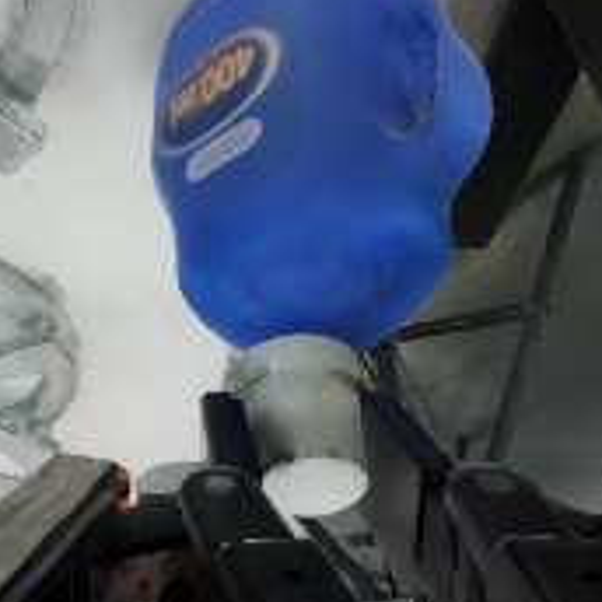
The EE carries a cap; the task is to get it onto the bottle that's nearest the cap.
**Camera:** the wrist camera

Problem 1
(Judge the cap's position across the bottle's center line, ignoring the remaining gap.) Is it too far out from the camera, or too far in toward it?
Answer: Too far out from the camera, 5.1 mm.
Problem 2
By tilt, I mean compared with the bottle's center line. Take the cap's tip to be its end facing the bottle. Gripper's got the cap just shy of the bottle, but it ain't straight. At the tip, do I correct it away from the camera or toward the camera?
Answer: Toward
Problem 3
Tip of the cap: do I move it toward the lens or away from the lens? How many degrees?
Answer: Toward the lens, 4°
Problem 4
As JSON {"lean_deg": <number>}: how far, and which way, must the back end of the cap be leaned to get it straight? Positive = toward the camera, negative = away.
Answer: {"lean_deg": -4}
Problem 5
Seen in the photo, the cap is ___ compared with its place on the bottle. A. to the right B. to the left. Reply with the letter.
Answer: B
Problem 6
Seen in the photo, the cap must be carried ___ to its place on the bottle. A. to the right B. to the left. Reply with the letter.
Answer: A
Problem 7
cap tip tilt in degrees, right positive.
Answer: -3
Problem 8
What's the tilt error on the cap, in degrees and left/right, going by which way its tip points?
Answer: 3° left
